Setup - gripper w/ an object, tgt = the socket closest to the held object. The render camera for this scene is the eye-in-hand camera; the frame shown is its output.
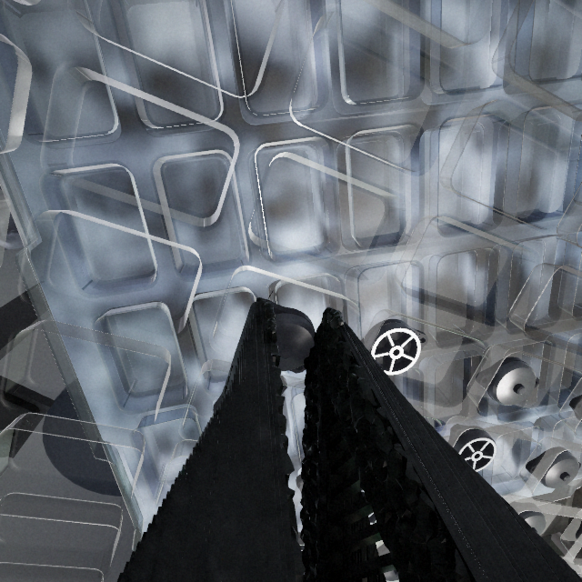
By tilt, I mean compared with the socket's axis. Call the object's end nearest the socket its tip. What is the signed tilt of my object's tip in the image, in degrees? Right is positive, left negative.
4.7°
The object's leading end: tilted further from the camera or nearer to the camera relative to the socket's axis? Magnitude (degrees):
Nearer, 8.8 deg
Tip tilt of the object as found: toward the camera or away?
As found, the tip is tilted 8.8° toward the camera.
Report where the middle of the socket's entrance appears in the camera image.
(288, 326)
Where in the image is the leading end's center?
(281, 335)
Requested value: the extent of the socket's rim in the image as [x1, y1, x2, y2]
[207, 265, 367, 378]
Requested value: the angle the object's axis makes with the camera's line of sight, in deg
36.8 deg
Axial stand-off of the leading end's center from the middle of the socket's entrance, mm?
4.5 mm
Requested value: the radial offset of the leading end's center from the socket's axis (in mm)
2.9 mm
